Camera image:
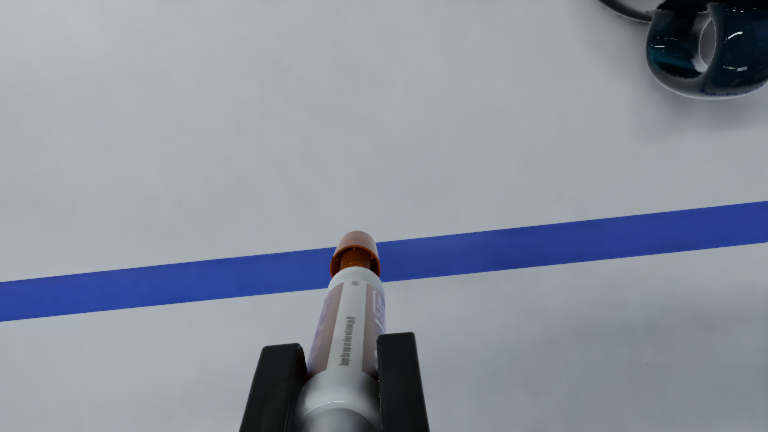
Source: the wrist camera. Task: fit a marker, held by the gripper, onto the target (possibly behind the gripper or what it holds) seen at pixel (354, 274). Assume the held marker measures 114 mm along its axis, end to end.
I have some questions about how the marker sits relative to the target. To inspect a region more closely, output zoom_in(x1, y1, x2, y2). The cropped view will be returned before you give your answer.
zoom_in(270, 210, 450, 390)
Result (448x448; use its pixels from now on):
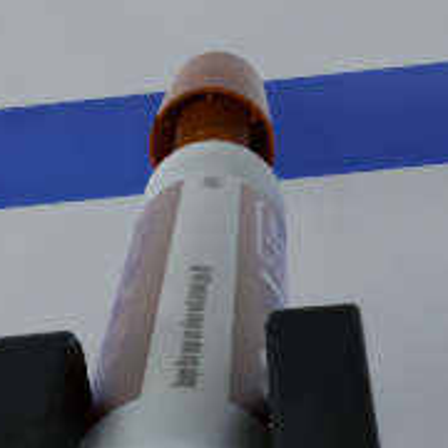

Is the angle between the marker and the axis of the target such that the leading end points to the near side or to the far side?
far side

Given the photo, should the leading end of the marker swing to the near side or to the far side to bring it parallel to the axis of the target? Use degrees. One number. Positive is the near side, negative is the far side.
8

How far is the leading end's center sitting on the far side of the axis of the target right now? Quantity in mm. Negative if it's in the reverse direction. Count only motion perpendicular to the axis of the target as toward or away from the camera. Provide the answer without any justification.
-3.8

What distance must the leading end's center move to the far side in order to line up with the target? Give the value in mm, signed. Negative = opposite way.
3.8
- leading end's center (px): (213, 209)
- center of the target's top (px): (210, 161)
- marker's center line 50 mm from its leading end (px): (197, 352)
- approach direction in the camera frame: [0.00, -0.28, 0.96]
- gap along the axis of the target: 25.2 mm
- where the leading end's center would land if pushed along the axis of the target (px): (221, 137)
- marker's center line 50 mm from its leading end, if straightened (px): (189, 423)
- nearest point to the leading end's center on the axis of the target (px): (200, 235)
